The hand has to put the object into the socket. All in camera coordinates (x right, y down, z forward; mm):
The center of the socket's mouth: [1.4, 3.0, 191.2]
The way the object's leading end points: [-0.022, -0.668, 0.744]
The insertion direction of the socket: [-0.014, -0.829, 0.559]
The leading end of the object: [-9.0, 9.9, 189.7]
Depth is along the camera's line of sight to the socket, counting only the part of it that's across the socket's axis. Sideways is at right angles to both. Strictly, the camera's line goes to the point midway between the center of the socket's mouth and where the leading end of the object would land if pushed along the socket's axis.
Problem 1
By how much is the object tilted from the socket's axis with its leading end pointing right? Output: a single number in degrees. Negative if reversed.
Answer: 0
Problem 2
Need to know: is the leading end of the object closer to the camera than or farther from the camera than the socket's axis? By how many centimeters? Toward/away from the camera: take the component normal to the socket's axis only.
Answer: 0.26 cm farther
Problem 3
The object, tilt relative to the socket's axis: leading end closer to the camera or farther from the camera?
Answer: Farther
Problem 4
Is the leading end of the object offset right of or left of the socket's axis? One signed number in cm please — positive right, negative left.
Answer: -1.05
